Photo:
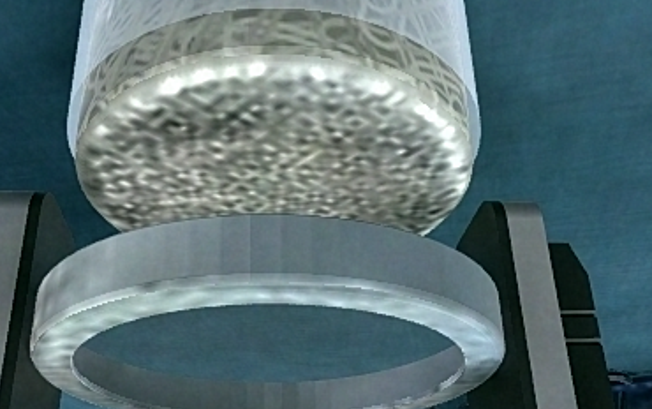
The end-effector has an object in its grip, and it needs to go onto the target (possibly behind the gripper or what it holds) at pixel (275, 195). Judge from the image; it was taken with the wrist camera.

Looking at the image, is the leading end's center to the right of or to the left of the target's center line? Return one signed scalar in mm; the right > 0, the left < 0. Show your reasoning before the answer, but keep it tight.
Leading end at (270, 322), target at (275, 195)
Gap along the axis ≈ 17.7 mm
Pushed straight on, it lands at (270, 212)
Its miss has a component of 5.0 px to the left
Scale that way ≈ 6.79 px/mm
Offset = 5.0 / 6.79 = 0.7 mm
Final answer: -0.7
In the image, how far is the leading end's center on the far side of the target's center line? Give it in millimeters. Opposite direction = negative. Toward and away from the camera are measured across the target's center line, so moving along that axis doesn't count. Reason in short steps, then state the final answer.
Leading end at (270, 322), target at (275, 195)
Gap along the axis ≈ 17.7 mm
Pushed straight on, it lands at (270, 212)
Its miss has a component of 17.8 px further from the camera
Scale that way ≈ 3.47 px/mm
Offset = 17.8 / 3.47 = 5.1 mm
Final answer: 5.1
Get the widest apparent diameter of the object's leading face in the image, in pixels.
459 px
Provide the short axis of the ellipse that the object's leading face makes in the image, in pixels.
171 px
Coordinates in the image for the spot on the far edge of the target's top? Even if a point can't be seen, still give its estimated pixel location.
(275, 276)
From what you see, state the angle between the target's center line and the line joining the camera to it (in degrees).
59°
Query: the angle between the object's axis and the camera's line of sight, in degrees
69°
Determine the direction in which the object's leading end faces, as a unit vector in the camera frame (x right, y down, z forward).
[-0.02, -0.92, 0.39]
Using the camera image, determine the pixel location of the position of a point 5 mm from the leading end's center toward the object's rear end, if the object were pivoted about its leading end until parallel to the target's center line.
(270, 356)
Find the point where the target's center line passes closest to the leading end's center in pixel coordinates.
(275, 308)
